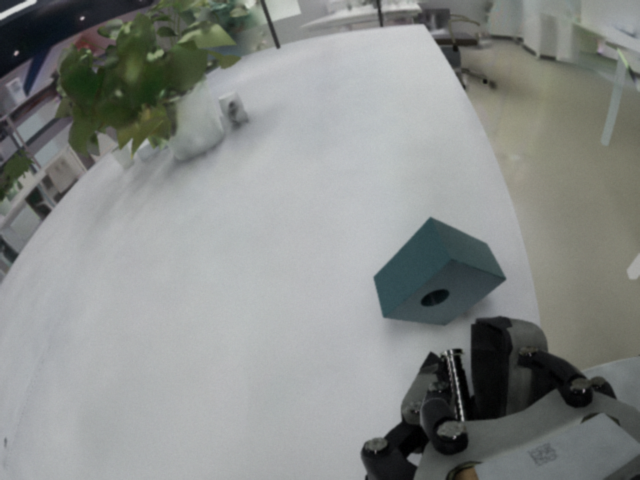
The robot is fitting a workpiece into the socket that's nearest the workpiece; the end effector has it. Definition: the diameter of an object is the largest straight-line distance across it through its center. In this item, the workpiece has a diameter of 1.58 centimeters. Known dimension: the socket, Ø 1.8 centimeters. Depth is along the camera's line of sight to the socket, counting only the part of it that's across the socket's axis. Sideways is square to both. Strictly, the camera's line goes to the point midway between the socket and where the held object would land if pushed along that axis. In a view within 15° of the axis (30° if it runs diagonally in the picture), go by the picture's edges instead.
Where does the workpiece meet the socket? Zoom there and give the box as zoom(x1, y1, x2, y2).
zoom(360, 200, 590, 430)
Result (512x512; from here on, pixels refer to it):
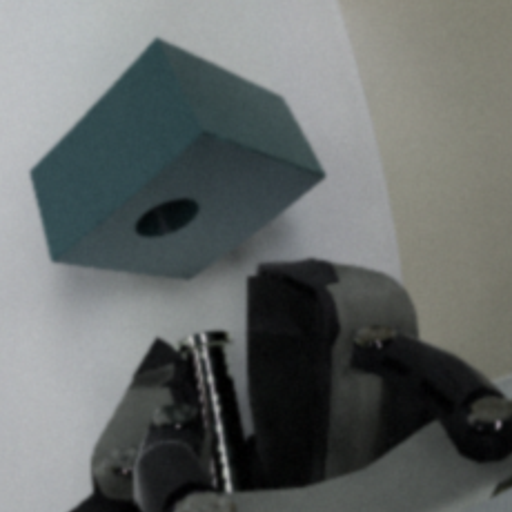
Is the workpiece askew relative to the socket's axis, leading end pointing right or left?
Right
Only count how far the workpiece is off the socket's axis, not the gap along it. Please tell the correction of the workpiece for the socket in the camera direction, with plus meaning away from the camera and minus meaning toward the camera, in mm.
-7 mm
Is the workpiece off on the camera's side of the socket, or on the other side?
the other side
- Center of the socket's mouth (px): (167, 218)
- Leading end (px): (200, 342)
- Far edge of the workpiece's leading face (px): (203, 351)
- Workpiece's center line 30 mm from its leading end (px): (222, 457)
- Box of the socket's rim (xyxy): [135, 198, 199, 237]
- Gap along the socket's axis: 3.3 cm
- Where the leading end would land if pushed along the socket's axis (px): (164, 232)
